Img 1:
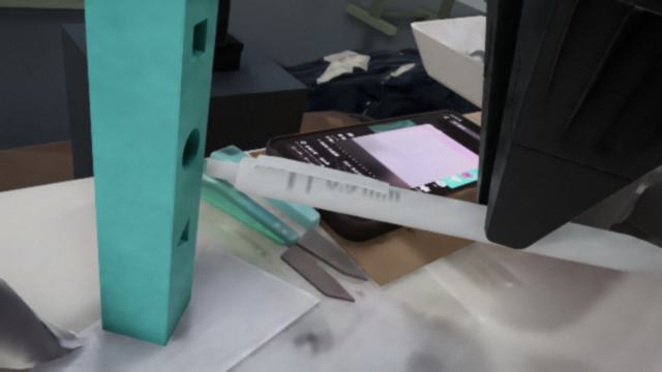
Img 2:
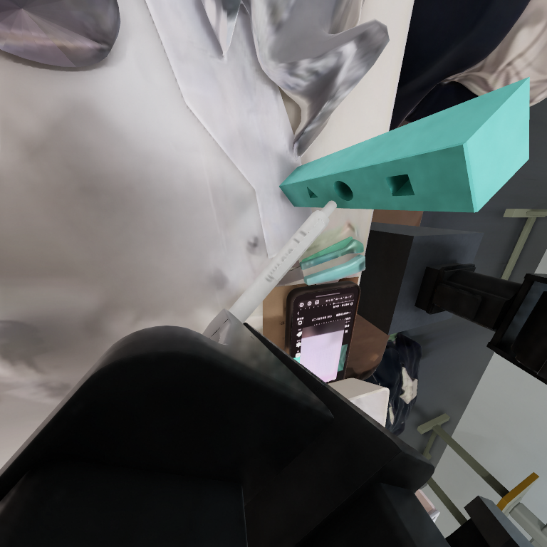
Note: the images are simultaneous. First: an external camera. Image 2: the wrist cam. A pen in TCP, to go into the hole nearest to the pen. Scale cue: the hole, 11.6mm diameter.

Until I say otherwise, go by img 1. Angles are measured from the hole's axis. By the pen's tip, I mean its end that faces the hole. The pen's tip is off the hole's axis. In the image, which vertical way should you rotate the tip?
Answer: Up

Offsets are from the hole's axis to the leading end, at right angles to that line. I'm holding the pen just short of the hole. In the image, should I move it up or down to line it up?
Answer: up

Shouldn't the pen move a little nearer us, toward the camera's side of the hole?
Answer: Yes

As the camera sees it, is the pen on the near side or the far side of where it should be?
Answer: the far side

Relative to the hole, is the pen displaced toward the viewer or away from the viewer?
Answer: Away from the viewer
